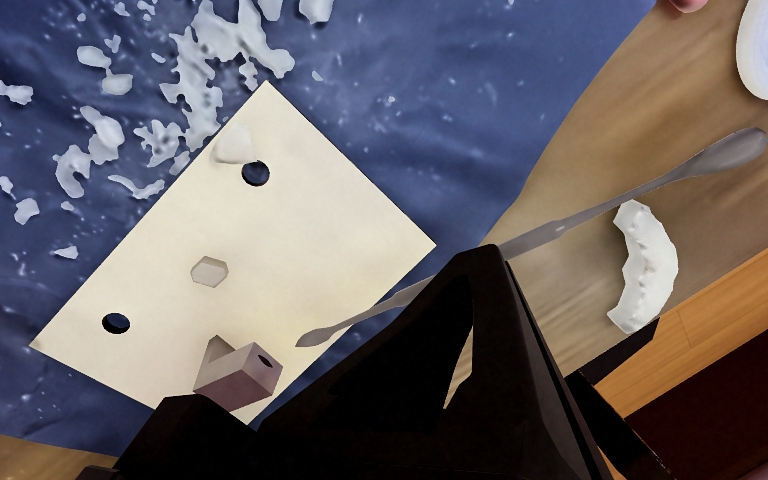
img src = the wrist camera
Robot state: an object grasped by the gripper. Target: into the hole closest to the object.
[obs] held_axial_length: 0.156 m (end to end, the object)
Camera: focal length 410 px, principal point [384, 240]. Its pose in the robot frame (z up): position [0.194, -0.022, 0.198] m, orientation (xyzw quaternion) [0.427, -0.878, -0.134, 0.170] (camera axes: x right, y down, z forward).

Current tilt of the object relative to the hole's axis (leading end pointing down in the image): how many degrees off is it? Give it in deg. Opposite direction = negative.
+0.5
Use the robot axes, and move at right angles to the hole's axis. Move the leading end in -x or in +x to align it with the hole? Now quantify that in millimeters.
+x, 5.1 mm
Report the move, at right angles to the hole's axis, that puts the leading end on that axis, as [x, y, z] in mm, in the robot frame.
[5.1, 2.8, 7.3]
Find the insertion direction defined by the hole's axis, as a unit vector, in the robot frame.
[0.00, 0.94, -0.35]
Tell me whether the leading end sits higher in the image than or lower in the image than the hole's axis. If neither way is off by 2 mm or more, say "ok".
ok
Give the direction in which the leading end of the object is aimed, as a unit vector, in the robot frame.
[-0.01, 0.93, -0.36]
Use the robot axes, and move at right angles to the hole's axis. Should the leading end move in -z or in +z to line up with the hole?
+z
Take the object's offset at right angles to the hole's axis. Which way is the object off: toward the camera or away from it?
Away from the camera, 9.4 mm.
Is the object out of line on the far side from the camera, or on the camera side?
On the far side from the camera, 9.4 mm.
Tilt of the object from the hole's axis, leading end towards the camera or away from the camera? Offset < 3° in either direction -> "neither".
neither
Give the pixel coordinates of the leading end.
[295, 346]
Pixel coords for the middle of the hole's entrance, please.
[265, 361]
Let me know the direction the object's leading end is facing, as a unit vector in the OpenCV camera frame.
[-0.80, 0.43, 0.41]
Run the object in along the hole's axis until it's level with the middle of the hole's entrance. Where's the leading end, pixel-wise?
[280, 353]
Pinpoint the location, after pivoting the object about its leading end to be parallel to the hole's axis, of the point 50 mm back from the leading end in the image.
[399, 300]
